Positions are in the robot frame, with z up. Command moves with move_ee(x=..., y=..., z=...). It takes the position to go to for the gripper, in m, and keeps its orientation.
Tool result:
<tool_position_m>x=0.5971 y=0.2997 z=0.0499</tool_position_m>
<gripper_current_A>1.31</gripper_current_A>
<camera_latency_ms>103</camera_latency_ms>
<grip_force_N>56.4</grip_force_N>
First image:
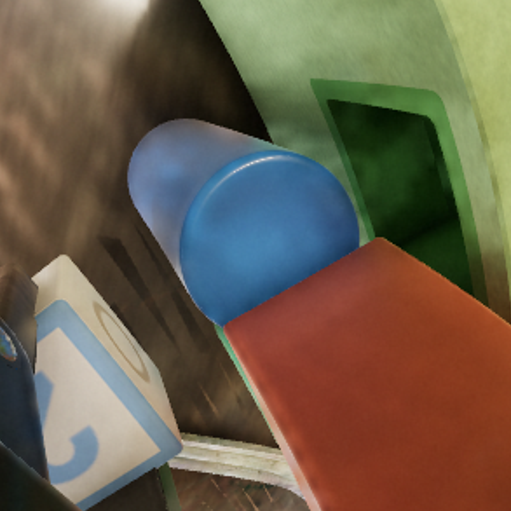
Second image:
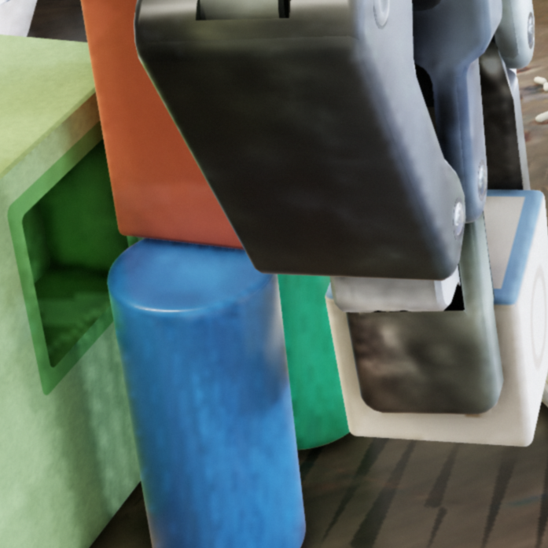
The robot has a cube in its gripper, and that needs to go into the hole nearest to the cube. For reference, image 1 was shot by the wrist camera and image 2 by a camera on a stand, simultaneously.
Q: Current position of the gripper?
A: x=0.5971 y=0.2997 z=0.0499
